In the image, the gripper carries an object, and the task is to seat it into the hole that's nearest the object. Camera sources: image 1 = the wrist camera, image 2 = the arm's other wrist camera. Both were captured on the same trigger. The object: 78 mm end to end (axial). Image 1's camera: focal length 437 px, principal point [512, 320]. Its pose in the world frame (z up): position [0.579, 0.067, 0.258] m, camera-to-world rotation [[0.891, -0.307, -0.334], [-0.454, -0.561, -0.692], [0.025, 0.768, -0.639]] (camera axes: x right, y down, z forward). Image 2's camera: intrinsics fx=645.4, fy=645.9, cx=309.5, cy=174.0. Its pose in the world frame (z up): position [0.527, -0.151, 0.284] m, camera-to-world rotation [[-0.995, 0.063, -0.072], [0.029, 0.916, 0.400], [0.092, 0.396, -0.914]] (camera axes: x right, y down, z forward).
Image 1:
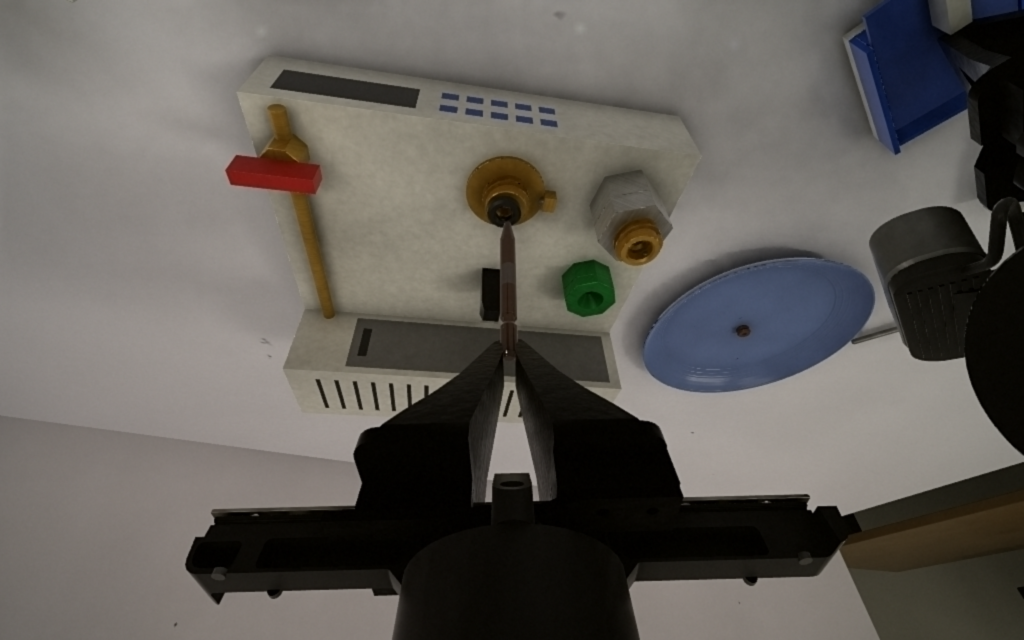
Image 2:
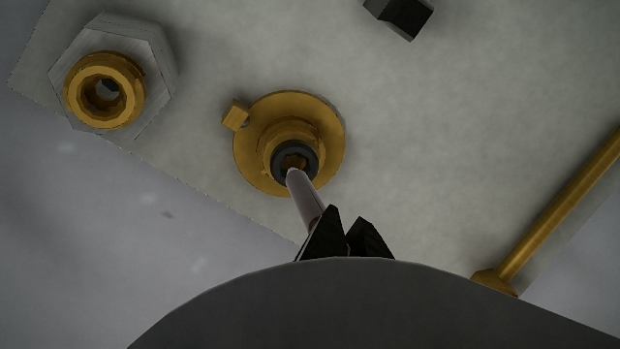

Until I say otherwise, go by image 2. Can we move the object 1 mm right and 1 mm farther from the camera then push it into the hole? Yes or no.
No. Tilt the object's rear end 5° left and 7° farther from the camera, pivoting on its leading end. Then make that move, and push it straight in.
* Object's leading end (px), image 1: [507, 223]
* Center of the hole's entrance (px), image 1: [504, 215]
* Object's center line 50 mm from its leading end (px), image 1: [508, 304]
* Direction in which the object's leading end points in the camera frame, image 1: [-0.01, -0.86, 0.52]
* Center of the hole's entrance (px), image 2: [294, 166]
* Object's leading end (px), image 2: [292, 171]
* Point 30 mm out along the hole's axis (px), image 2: [301, 203]
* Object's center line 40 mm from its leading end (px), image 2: [311, 207]
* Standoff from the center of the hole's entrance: 6 mm
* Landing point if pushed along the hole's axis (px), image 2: [291, 164]
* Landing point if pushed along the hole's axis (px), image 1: [507, 216]

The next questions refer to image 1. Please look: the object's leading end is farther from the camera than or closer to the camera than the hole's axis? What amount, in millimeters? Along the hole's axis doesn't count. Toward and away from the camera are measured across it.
0 mm

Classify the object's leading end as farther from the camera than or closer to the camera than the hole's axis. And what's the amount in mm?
0 mm

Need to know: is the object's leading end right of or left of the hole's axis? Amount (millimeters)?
Right, 2 mm
